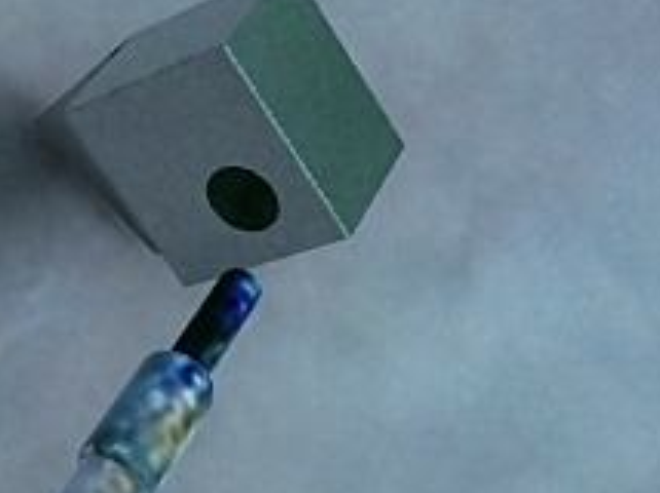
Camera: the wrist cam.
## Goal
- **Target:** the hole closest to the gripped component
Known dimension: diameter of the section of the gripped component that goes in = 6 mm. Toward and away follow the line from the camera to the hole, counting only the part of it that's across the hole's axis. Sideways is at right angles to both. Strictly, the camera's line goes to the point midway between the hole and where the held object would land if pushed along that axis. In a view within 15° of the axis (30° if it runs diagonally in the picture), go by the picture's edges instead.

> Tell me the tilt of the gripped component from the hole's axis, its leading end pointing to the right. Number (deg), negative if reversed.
0

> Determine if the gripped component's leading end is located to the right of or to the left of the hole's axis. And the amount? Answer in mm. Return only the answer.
6.4 mm right

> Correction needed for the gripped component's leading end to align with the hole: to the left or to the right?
left

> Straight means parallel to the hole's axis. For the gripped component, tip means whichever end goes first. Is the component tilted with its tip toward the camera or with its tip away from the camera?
It's tilted 2° with its tip toward the camera.

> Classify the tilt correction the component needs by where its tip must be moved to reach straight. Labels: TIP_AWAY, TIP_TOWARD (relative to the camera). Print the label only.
TIP_AWAY
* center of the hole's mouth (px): (242, 199)
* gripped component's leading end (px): (243, 282)
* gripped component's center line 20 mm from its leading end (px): (177, 381)
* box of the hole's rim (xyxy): [206, 166, 279, 232]
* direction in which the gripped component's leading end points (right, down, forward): [0.45, -0.58, 0.68]

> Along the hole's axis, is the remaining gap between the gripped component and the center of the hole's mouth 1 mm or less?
no
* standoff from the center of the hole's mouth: 14.6 mm
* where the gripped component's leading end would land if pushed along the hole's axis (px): (284, 219)
